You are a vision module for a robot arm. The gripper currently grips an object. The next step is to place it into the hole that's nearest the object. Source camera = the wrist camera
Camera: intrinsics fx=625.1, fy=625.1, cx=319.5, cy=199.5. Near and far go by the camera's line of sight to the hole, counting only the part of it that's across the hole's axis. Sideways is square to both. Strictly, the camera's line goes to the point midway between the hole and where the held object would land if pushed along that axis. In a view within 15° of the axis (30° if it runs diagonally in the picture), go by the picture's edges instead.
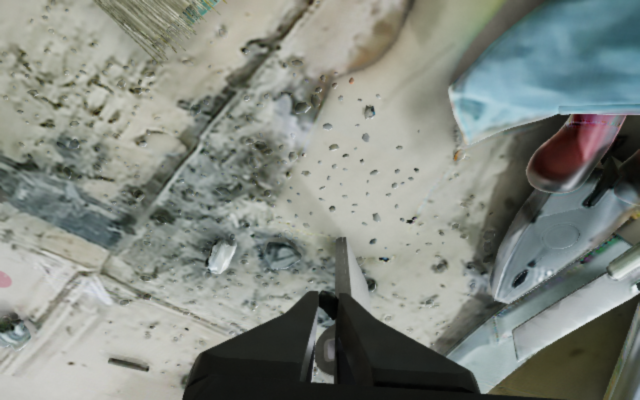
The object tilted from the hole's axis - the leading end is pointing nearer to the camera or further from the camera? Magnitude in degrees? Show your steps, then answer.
If it were straight, the object would be seen about 41° from end-on
It's seen about 44° from end-on
Its back end leans 44 - 41 = 3° further from the camera, so its leading end points nearer to the camera
Final answer: nearer, 3°
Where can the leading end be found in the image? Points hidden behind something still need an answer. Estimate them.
[336, 318]
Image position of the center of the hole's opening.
[344, 346]
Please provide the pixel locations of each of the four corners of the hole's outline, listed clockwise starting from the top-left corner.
[327, 341], [361, 334], [363, 352], [327, 359]
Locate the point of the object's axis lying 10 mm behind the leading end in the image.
[324, 297]
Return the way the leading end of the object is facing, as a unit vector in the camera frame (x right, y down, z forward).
[0.37, 0.73, 0.58]
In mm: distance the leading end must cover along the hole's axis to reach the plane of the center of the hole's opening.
13.8 mm
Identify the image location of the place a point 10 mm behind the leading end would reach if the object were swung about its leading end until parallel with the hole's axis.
[325, 298]
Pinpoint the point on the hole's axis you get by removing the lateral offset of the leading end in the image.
[331, 321]
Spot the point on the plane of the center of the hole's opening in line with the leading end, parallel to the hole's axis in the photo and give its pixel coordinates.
[349, 344]
